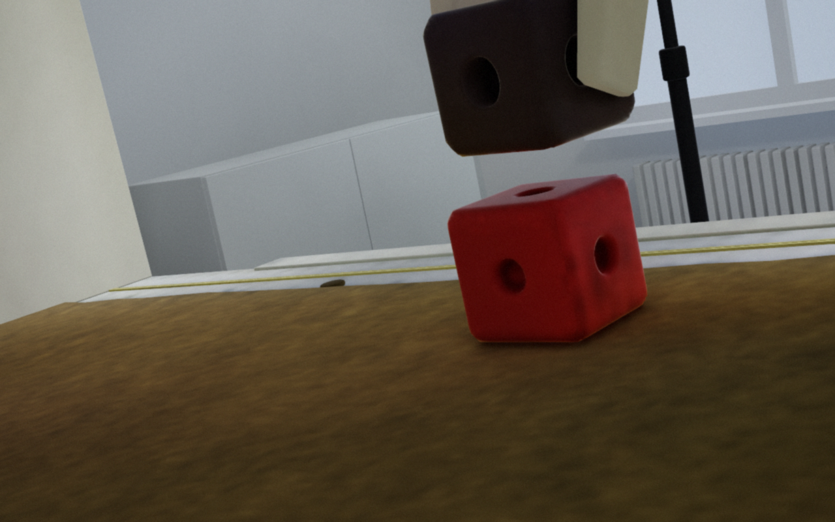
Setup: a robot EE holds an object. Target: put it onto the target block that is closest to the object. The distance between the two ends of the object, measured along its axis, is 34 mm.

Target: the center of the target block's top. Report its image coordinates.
(535, 190)

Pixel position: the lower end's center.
(543, 139)

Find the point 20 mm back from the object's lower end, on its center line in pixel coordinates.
(526, 56)

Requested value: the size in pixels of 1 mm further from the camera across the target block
0.5

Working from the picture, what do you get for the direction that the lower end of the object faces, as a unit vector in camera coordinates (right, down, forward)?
[0.22, 0.96, 0.20]

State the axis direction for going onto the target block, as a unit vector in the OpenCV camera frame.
[0.20, 0.97, 0.17]

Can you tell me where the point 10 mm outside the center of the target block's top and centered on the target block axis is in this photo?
(528, 149)

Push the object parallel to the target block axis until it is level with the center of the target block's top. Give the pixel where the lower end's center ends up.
(552, 186)

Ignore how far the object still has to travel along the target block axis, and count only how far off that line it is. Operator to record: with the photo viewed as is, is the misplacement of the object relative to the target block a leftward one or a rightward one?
Rightward

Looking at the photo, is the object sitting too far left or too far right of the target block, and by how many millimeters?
Too far right, 4 mm

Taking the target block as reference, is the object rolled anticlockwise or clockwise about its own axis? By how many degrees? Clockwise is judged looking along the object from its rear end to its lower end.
Clockwise, 8°

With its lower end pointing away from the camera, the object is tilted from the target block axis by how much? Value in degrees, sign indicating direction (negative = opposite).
2

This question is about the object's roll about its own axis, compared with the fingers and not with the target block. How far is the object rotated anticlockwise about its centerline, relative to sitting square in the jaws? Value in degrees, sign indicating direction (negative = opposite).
-9

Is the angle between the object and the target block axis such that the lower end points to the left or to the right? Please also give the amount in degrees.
Right, 1°
